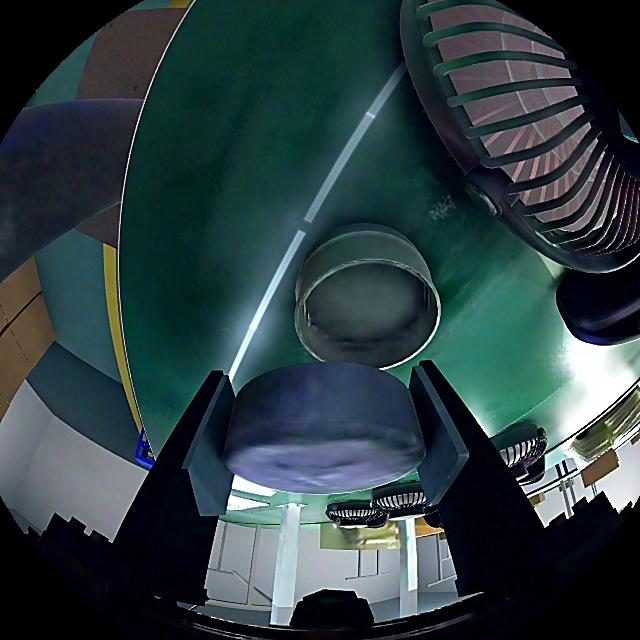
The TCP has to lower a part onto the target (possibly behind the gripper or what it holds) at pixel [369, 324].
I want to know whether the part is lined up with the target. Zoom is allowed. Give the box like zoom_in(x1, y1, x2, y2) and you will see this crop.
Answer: zoom_in(210, 210, 550, 550)
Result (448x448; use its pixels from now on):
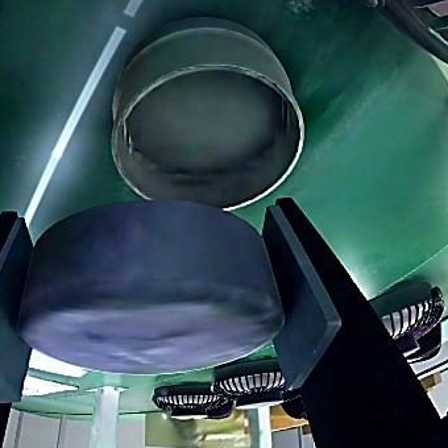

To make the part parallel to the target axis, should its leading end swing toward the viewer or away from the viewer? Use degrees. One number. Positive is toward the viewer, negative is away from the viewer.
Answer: 1

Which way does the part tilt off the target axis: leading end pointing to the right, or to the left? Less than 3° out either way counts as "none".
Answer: Left

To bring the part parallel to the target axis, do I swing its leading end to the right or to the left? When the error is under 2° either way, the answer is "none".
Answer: Right

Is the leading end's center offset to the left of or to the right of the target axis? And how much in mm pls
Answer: 17.7 mm left

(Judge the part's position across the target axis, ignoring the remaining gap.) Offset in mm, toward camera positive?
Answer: -14.9 mm

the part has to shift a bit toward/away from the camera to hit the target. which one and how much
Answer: toward, 14.9 mm

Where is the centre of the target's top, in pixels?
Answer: (209, 151)

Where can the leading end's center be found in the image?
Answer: (149, 277)

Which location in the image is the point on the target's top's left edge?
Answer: (111, 155)

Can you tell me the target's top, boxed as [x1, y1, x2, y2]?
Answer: [111, 60, 304, 213]

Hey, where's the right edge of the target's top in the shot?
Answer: (303, 146)

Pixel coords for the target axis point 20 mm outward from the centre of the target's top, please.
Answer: (216, 203)

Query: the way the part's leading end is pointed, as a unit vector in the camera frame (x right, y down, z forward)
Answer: [-0.02, -0.62, 0.78]

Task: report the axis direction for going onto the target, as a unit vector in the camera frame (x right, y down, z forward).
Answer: [0.05, -0.64, 0.77]

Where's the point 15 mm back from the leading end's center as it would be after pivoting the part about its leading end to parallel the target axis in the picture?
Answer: (146, 330)

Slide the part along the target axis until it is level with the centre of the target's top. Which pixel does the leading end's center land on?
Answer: (153, 188)
